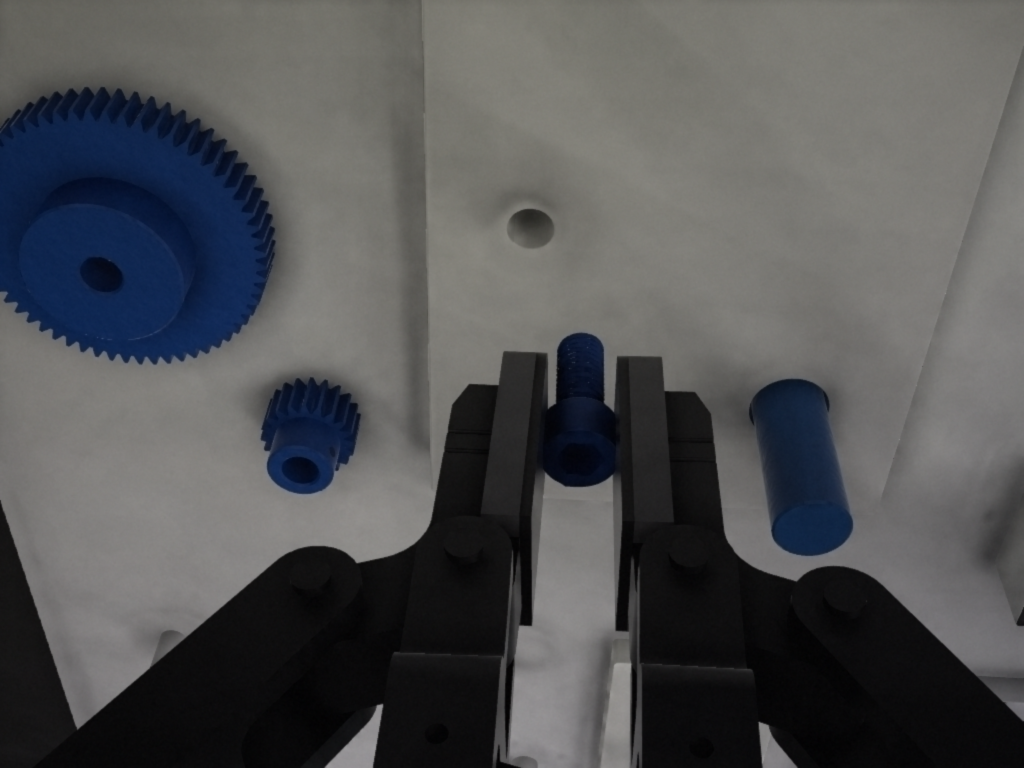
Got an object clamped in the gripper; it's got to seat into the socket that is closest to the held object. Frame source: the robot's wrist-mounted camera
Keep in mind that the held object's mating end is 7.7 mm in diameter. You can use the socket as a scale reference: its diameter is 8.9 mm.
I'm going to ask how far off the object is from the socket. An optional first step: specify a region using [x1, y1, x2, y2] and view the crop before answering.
[330, 0, 780, 450]
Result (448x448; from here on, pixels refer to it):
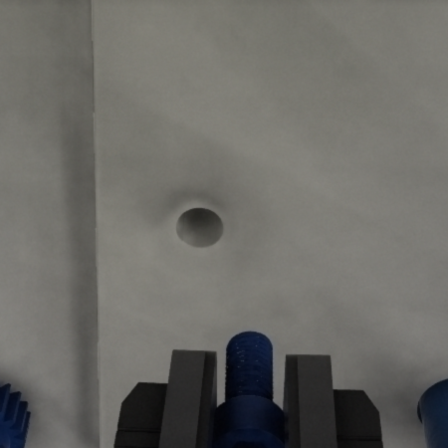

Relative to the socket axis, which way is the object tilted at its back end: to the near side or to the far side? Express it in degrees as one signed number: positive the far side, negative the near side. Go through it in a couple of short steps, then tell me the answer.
If it were straight, the object would be seen about 38° from end-on
It's seen about 39° from end-on
Its back end leans 39 - 38 = 1° to the far side, so its leading end points to the near side
Answer: +1

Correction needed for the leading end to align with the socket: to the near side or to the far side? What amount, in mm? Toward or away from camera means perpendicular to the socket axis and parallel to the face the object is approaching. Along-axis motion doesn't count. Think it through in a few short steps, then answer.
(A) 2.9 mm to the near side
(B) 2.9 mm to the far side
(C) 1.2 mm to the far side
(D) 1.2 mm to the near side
Leading end at (249, 348), socket at (199, 228)
Gap along the axis ≈ 41.1 mm
Pushed straight in, it lands at (250, 217)
Its miss has a component of 12.9 px to the near side
Scale that way ≈ 4.38 px/mm
Offset = 12.9 / 4.38 = 2.9 mm
Answer: B

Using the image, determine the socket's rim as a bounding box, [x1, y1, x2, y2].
[176, 209, 222, 248]

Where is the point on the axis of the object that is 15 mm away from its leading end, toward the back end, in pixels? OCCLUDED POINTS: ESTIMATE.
(248, 407)

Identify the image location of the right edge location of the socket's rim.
(222, 229)

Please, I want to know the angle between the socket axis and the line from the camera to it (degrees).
33

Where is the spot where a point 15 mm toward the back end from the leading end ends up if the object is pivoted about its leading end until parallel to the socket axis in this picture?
(249, 406)
